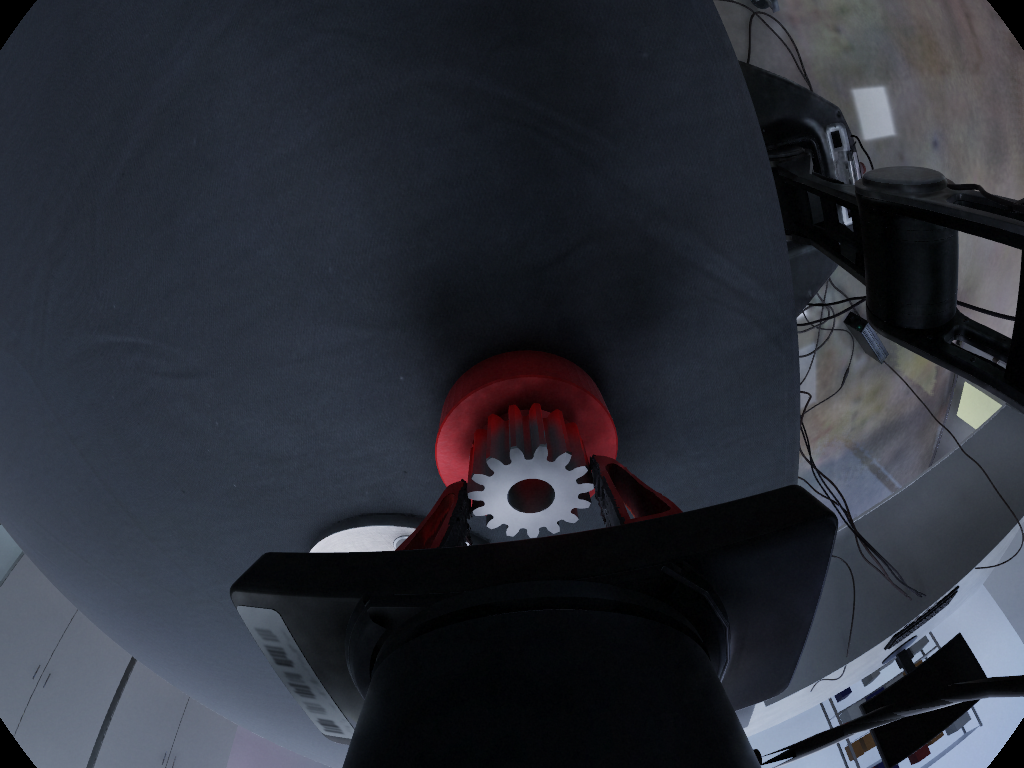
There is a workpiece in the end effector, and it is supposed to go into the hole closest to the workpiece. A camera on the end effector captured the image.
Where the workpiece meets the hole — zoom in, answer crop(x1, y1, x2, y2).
crop(400, 330, 630, 560)
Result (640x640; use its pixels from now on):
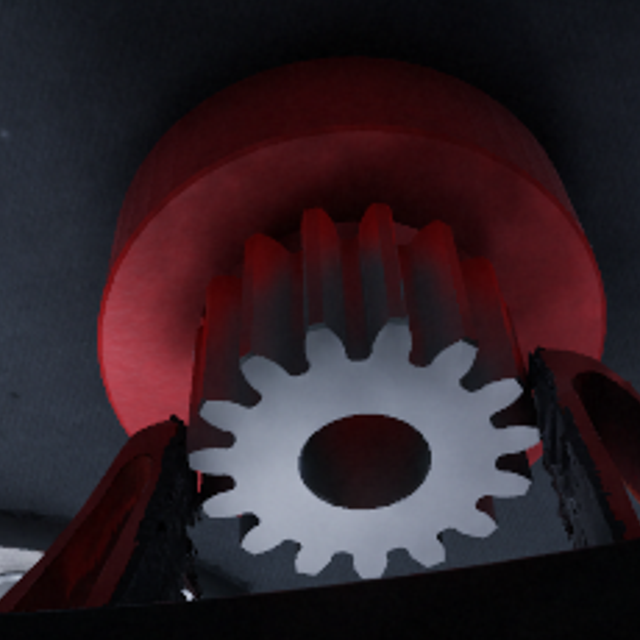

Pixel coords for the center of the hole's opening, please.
(355, 357)

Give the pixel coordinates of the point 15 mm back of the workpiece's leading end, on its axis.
(360, 407)

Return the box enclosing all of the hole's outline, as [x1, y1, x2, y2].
[193, 220, 513, 473]

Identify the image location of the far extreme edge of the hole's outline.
(368, 473)

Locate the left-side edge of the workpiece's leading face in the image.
(199, 351)

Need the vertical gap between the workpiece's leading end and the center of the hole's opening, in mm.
3.0

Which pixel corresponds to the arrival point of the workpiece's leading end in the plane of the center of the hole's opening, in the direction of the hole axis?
(352, 323)

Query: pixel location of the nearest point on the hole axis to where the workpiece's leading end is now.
(356, 370)

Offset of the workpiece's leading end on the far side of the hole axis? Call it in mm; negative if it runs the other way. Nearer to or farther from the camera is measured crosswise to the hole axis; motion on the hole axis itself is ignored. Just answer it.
-6.0

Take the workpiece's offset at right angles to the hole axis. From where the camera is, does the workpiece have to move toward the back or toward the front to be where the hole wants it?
back
